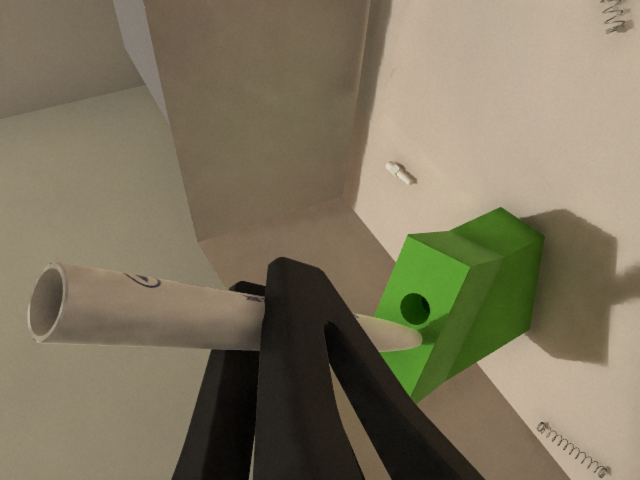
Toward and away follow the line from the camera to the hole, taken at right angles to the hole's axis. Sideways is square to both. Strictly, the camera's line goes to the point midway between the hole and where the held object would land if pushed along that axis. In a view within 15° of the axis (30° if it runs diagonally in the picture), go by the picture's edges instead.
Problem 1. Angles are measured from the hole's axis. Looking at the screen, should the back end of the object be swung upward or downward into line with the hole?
downward

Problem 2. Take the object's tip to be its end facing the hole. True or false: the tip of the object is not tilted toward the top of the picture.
True

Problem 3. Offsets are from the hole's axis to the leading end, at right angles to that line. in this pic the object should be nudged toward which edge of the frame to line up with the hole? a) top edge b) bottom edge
a

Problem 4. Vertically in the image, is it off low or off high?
Low

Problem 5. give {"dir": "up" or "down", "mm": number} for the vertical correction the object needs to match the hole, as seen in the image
{"dir": "up", "mm": 8.1}
